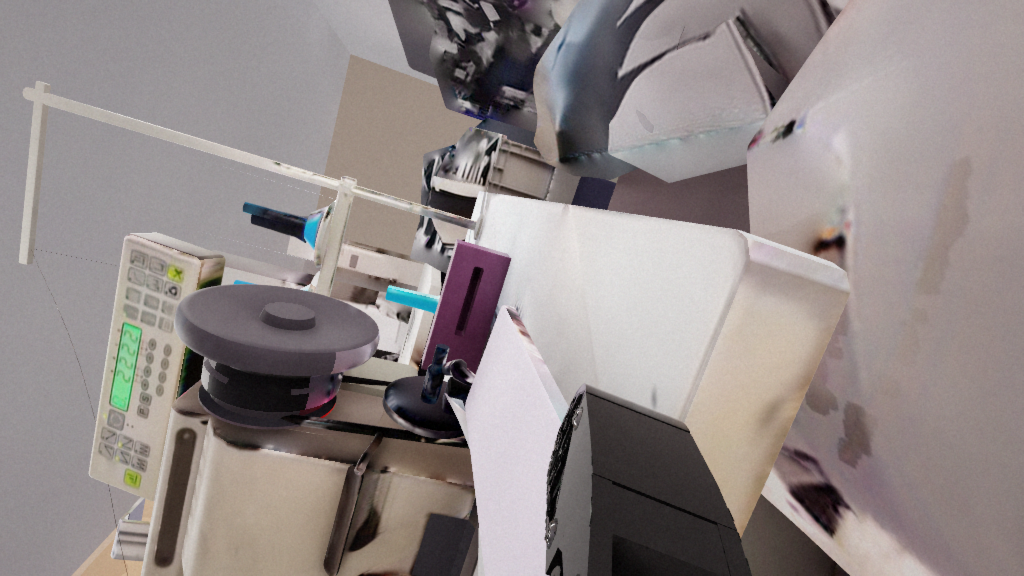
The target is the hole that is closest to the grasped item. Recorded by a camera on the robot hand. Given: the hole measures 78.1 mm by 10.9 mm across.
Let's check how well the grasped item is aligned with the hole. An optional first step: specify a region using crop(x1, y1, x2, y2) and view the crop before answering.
crop(230, 66, 740, 576)
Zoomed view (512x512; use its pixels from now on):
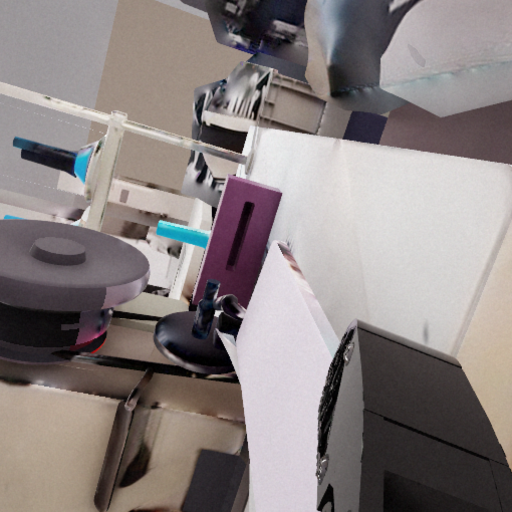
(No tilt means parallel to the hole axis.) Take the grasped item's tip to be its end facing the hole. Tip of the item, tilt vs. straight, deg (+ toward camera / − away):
2.4°
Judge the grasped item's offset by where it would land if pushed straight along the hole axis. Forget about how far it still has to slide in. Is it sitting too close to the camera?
Yes
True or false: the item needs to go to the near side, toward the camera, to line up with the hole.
False
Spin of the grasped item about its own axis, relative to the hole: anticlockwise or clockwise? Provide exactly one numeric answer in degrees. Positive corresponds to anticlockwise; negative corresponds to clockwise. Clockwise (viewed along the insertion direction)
-2.4
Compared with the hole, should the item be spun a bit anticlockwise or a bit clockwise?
anticlockwise
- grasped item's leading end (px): (260, 291)
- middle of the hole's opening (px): (239, 237)
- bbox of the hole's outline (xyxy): [224, 200, 255, 272]
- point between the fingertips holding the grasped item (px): (316, 424)
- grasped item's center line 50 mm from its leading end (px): (270, 330)
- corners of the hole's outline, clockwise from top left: (245, 200), (255, 203), (234, 272), (224, 269)
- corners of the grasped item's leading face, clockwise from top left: (272, 239), (285, 243), (248, 340), (236, 337)
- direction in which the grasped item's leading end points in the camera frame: [-0.17, -0.27, 0.95]
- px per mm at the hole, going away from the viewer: 0.9
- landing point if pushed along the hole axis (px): (241, 225)
